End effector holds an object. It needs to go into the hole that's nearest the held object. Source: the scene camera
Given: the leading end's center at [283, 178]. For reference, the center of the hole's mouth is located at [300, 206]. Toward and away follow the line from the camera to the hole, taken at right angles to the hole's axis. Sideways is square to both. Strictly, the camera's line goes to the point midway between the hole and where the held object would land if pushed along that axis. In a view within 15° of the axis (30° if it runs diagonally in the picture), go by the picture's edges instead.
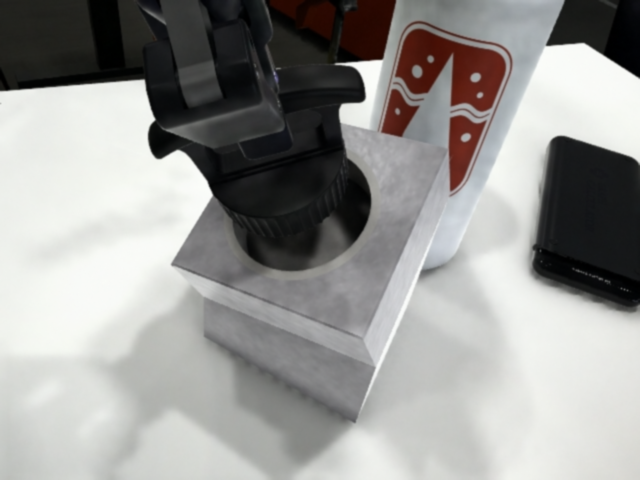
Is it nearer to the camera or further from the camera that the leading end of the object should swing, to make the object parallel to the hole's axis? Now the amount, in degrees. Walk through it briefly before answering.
If it were straight, the object would be seen about 38° from end-on
It's seen about 34° from end-on
Its rear end leans 38 - 34 = 4° nearer to the camera, so its leading end points further from the camera
So: Nearer, 4°

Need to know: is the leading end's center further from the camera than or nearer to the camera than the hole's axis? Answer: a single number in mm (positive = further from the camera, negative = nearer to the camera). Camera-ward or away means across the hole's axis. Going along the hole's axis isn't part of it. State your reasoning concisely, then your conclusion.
Leading end at [283, 178], hole at [300, 206]
Gap along the axis ≈ 3.9 mm
Pushed straight in, it lands at [285, 182]
Its miss has a component of 27.6 px further from the camera
Scale that way ≈ 1.58 px/mm
Offset = 27.6 / 1.58 = 17.5 mm
So: 17.5
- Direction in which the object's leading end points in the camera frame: [0.16, 0.42, 0.89]
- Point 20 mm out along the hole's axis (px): [289, 184]
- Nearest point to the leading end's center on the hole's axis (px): [298, 202]
